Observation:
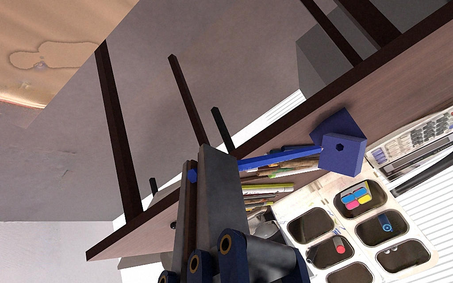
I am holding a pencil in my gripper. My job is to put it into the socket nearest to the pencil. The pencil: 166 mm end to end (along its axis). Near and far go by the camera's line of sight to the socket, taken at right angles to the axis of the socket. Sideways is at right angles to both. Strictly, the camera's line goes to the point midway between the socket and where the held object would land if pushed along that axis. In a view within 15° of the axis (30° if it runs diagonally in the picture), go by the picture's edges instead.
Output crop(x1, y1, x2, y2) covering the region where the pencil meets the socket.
crop(270, 90, 370, 190)
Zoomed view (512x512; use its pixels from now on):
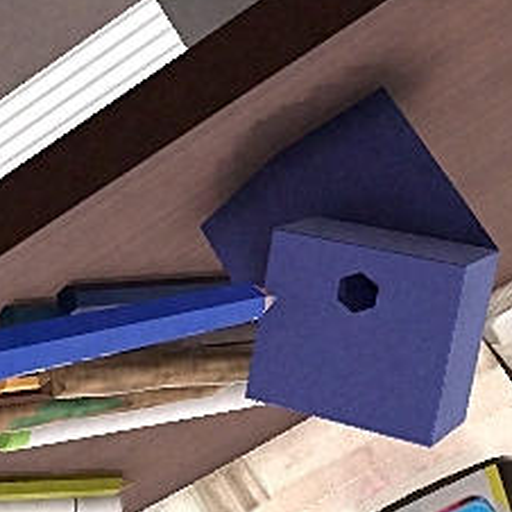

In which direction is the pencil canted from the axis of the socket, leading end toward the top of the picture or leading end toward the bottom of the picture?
Down

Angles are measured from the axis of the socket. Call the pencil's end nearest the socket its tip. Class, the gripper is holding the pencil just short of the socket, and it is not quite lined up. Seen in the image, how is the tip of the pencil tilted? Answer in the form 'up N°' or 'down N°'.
down 3.3°

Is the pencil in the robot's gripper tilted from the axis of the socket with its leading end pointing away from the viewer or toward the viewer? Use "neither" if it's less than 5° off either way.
neither

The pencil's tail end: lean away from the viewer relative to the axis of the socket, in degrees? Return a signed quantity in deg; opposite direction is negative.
0.6

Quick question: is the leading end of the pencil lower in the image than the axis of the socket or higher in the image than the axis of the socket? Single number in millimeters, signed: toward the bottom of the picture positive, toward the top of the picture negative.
-5

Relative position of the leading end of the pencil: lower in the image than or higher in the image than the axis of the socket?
Higher

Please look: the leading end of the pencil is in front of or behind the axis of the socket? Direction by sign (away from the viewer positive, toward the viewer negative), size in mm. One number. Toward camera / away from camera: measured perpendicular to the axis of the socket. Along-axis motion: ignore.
4

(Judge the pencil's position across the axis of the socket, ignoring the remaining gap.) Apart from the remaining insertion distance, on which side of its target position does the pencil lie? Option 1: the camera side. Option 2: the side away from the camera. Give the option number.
2
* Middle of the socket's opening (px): (357, 292)
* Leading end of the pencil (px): (273, 296)
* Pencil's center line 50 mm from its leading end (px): (149, 323)
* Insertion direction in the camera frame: [0.62, -0.12, 0.77]
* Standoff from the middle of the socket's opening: 31 mm
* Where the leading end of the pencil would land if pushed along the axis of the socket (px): (329, 275)
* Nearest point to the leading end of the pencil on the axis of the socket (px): (303, 315)
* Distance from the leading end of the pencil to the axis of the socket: 6 mm
